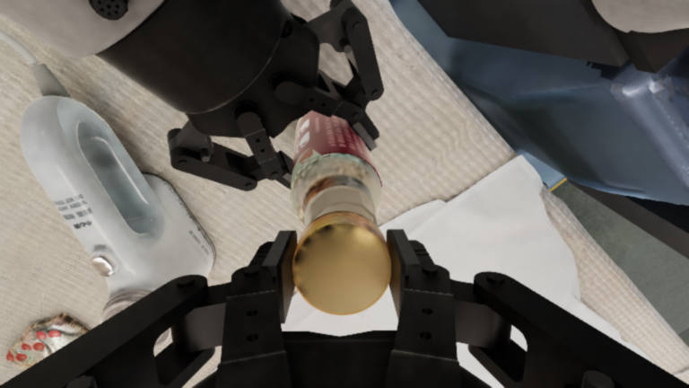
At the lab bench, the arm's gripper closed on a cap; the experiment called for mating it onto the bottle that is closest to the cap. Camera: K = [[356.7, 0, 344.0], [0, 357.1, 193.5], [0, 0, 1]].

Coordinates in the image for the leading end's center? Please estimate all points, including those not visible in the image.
(342, 254)
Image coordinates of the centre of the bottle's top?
(343, 232)
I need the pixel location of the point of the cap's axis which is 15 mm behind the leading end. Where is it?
(341, 268)
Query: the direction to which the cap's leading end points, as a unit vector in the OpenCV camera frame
[0.00, -0.22, 0.98]
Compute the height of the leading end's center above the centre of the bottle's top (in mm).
14.6 mm
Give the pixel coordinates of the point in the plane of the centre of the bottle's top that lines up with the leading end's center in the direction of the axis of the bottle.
(339, 236)
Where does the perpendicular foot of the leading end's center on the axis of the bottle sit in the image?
(346, 250)
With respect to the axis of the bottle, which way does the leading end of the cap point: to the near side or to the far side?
Far side
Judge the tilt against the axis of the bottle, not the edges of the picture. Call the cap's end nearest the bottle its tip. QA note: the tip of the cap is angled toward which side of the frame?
Right
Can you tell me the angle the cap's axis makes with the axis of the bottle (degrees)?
15.4°
